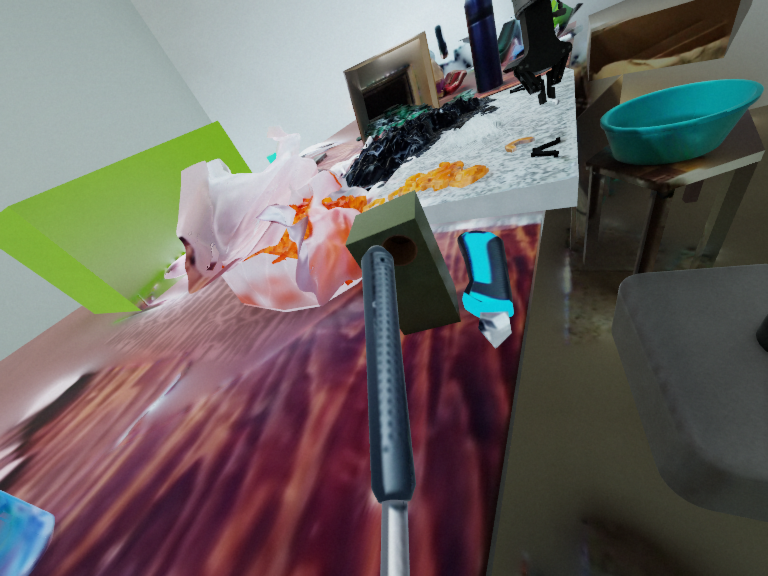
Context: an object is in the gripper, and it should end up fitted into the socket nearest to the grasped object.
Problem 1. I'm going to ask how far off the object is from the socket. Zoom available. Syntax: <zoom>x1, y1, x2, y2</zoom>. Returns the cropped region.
<zoom>290, 200, 460, 370</zoom>
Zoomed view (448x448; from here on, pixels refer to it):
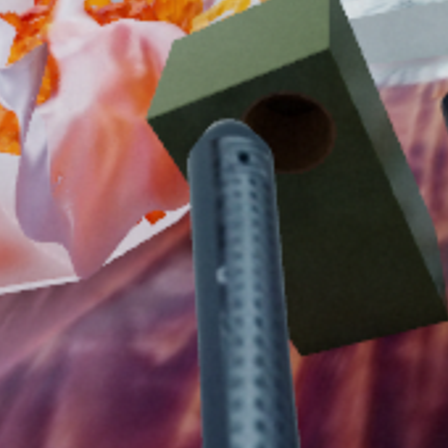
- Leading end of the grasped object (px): (229, 139)
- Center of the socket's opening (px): (286, 134)
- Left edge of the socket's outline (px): (241, 128)
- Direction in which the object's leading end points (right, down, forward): [-0.04, -0.72, 0.69]
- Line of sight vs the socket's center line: 33°
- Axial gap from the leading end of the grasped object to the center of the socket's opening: 3 mm
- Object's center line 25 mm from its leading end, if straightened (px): (218, 193)
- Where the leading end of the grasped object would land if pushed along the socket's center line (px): (230, 132)
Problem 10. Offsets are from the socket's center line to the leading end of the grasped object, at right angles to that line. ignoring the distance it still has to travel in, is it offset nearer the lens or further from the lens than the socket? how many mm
further from the lens, 2 mm
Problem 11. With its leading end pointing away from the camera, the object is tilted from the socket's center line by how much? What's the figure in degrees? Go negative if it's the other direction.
-5
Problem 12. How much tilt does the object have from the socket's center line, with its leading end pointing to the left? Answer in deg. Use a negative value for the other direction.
+8
